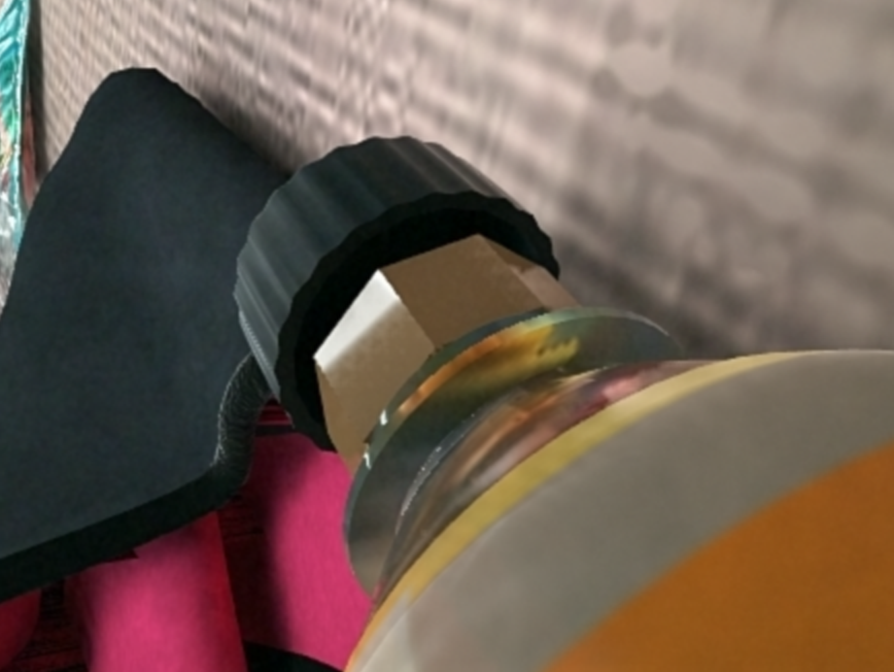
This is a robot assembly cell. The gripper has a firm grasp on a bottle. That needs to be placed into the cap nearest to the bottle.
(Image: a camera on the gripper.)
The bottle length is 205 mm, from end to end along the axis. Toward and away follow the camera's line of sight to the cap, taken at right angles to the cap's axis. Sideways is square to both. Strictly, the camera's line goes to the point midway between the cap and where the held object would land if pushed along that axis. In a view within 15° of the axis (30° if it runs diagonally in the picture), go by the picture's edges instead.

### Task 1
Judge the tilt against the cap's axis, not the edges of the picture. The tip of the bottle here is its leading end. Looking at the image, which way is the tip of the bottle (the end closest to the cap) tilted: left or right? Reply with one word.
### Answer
right

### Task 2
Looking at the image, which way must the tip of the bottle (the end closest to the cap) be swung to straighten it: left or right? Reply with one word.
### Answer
left

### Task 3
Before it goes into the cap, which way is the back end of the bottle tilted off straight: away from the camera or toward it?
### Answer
The back end is tilted 2° away from the camera.
